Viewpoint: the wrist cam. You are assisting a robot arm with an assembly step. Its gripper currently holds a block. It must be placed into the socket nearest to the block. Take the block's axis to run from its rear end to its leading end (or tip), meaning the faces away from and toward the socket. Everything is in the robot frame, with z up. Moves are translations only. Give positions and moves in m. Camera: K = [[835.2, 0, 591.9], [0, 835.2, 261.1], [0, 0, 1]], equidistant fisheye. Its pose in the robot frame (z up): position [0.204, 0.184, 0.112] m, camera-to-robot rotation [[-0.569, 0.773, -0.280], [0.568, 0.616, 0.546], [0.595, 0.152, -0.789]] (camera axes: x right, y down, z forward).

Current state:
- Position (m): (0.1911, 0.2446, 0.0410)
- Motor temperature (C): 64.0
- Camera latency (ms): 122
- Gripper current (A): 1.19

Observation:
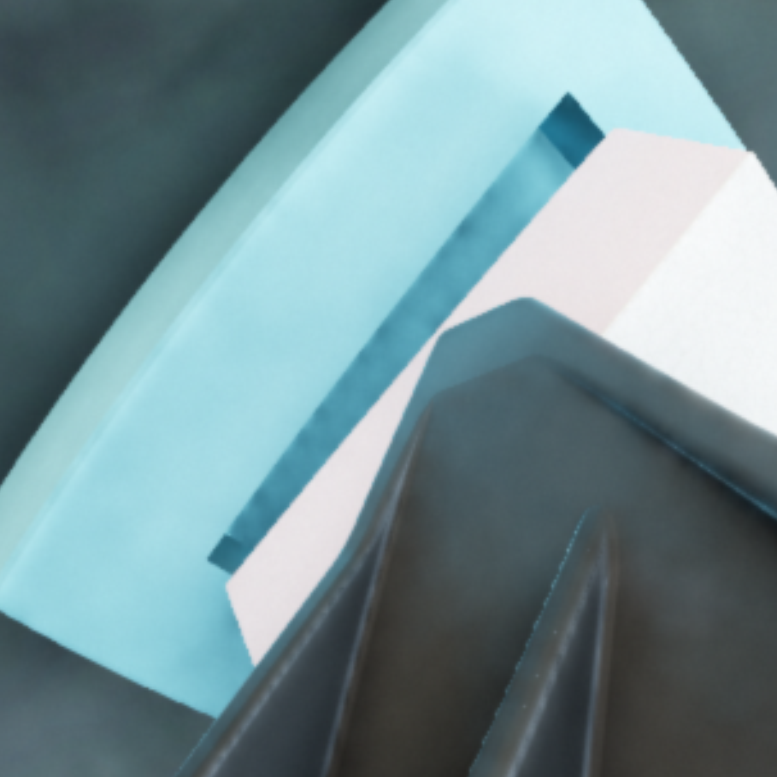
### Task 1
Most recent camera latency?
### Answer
122 ms
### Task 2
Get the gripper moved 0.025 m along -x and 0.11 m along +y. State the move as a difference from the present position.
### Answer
(-0.0250, 0.1100, 0.0000)
